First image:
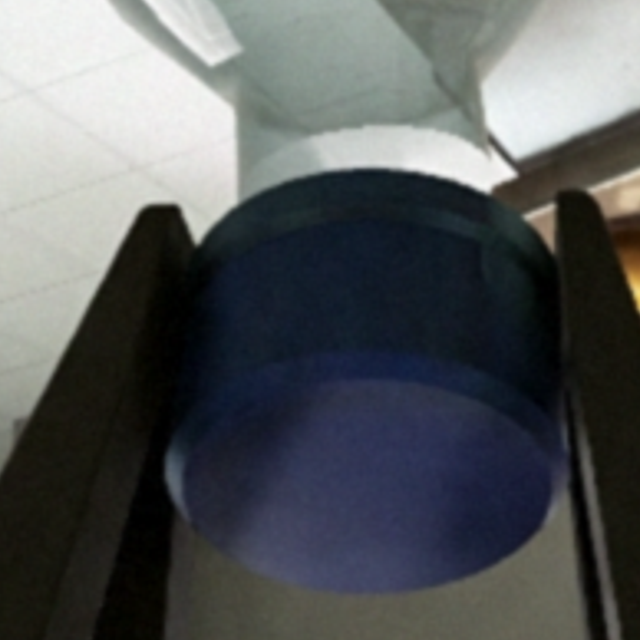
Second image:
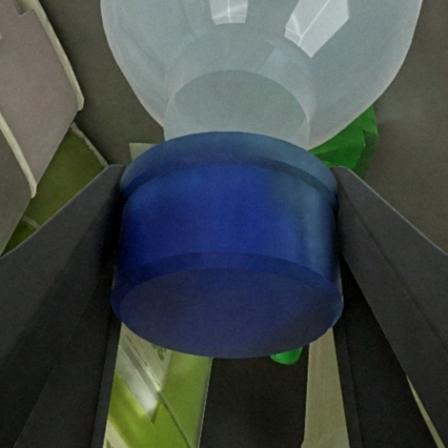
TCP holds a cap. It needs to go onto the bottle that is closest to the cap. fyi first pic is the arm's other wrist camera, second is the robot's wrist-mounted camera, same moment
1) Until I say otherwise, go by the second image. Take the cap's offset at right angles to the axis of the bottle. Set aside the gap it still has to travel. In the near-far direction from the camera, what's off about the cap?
It's too far from the camera.

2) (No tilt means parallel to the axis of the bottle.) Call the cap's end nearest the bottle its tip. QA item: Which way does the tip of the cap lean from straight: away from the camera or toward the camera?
The tip leans 17° toward the camera.

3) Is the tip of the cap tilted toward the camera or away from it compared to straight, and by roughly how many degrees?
Toward the camera, 17°

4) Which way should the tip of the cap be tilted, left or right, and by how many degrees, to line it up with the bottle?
Right, 6 degrees

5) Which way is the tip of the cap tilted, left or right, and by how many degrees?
Left, 6 degrees
